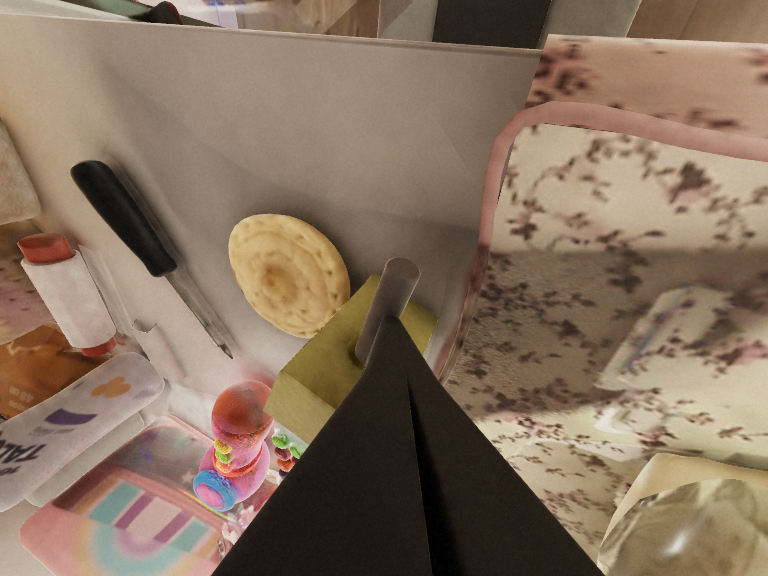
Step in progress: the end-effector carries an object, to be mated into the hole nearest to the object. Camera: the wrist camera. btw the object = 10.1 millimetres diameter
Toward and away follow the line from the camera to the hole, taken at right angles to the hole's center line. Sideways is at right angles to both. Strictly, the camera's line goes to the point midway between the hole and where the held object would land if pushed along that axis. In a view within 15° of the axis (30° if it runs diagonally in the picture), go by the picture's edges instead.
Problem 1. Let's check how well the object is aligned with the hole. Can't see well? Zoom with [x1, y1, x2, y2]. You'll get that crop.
[310, 270, 450, 410]
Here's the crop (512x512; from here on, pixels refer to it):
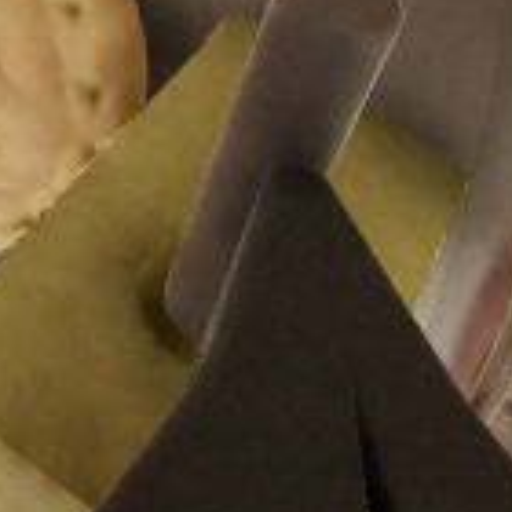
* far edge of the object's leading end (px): (231, 275)
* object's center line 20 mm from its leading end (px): (258, 190)
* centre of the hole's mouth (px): (203, 304)
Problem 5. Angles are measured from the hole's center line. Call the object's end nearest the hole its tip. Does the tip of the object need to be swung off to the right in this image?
No.
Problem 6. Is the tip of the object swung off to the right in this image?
Yes.
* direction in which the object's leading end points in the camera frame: [-0.27, 0.69, 0.67]
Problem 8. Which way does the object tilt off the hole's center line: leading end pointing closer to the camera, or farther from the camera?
farther
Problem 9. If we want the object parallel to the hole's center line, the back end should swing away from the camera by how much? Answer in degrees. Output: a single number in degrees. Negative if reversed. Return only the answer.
7
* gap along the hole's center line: 2.0 mm
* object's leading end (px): (208, 308)
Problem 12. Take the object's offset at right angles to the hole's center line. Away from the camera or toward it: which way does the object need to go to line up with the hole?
away
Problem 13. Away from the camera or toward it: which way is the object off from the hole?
toward
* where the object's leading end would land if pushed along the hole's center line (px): (200, 318)
